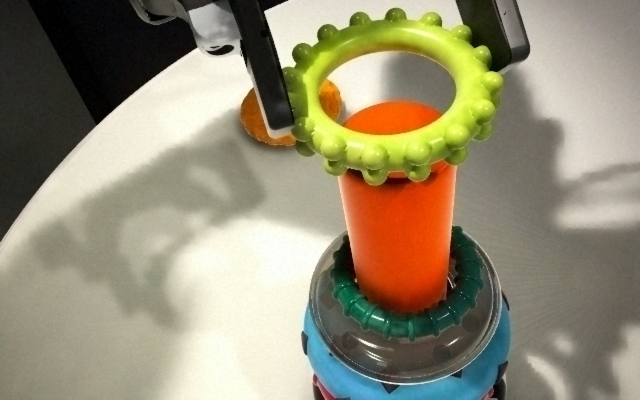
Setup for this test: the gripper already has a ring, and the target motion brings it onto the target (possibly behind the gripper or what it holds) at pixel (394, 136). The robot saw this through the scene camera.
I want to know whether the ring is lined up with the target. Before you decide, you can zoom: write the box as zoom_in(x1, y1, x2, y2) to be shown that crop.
zoom_in(210, 0, 570, 360)
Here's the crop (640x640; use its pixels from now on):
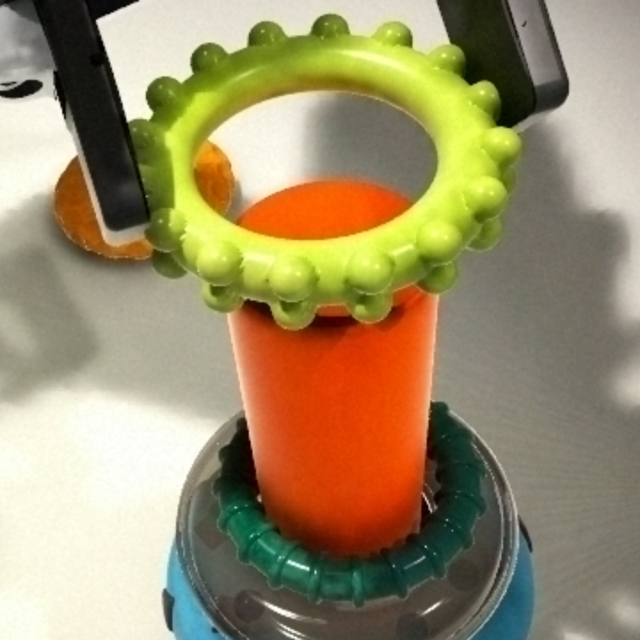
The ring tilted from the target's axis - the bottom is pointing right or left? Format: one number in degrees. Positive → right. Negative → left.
-1
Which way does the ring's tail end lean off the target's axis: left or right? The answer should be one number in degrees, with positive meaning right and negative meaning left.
+1
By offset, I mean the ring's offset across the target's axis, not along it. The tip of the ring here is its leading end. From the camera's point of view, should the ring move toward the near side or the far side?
Toward the near side.
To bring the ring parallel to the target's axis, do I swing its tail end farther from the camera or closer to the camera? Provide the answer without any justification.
farther
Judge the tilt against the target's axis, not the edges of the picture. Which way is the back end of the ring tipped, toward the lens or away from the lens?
Toward the lens
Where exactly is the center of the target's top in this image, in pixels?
x=327, y=241
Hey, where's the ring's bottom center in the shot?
x=314, y=190
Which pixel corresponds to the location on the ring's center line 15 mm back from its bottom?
x=312, y=124
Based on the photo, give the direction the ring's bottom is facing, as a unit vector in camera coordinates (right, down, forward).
[0.11, 0.60, 0.79]
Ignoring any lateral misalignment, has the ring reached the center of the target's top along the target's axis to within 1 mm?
no
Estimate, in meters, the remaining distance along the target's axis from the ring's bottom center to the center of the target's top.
0.0084 m
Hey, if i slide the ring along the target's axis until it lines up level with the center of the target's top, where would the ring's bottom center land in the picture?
x=316, y=226
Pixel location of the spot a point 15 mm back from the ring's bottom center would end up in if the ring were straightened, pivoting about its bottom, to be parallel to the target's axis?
x=310, y=120
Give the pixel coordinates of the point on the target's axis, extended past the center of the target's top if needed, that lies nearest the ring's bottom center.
x=325, y=206
